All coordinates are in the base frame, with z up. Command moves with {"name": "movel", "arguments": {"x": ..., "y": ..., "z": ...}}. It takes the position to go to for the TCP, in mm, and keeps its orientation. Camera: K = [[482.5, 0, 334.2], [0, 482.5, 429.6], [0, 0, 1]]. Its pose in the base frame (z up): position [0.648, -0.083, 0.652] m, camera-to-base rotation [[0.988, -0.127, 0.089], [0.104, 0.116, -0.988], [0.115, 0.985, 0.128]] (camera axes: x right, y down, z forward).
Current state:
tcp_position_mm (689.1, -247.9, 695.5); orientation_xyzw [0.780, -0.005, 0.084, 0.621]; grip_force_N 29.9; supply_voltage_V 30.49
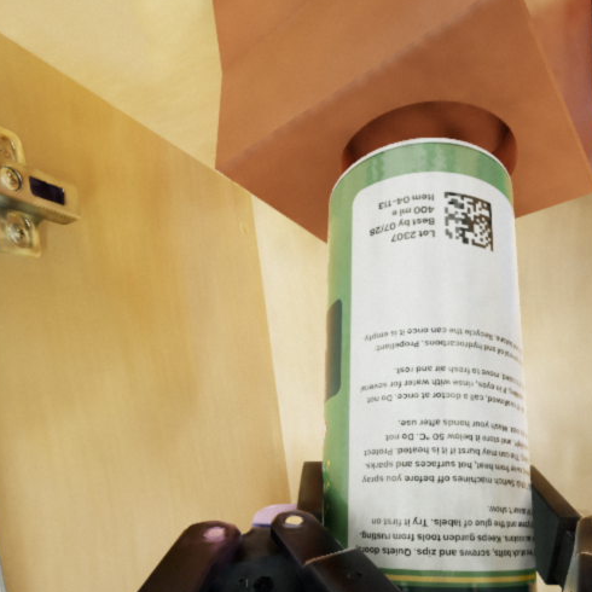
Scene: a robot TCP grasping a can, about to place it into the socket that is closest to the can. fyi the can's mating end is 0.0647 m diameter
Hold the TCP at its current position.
{"name": "movel", "arguments": {"x": 689.1, "y": -247.9, "z": 695.5}}
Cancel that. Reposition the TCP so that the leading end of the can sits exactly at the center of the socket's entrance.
{"name": "movel", "arguments": {"x": 697.9, "y": -262.6, "z": 679.1}}
